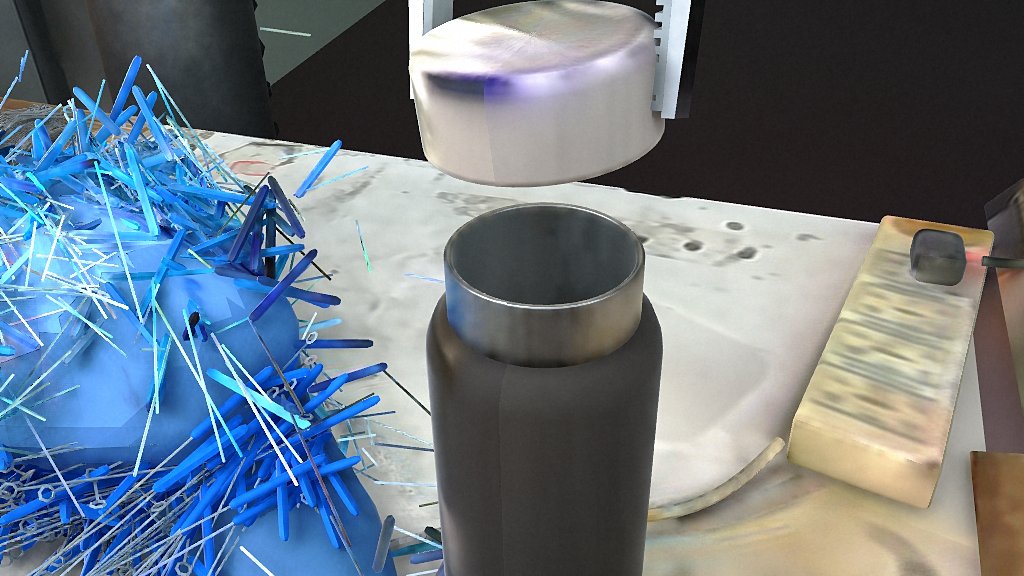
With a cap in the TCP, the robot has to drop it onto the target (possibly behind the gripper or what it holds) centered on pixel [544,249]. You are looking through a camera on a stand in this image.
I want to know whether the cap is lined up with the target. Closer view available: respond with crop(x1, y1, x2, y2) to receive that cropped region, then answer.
crop(290, 0, 780, 490)
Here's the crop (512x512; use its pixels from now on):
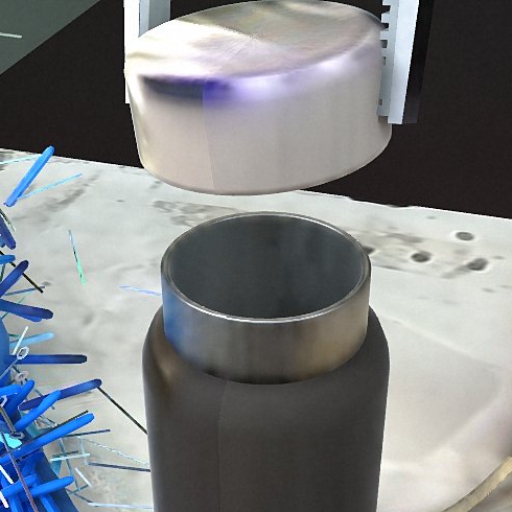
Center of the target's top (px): (265, 260)
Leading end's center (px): (264, 136)
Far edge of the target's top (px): (265, 209)
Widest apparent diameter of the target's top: 213 px
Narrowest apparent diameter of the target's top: 112 px
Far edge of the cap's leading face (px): (264, 89)
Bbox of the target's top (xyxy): [159, 209, 372, 321]
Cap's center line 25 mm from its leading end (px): (255, 46)
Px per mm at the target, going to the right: 3.6
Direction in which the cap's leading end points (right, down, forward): [0.11, 0.83, 0.55]
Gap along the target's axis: 33.5 mm
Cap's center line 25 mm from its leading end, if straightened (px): (264, 46)
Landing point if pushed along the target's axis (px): (263, 243)
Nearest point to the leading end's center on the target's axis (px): (265, 151)

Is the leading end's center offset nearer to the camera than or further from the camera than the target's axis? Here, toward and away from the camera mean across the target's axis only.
Further

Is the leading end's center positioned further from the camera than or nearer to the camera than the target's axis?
Further

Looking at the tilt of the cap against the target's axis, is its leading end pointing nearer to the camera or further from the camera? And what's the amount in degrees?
0°

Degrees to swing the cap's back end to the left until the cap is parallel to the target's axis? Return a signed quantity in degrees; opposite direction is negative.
-5

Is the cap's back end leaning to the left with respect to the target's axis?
Yes
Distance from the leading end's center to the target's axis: 9.7 mm
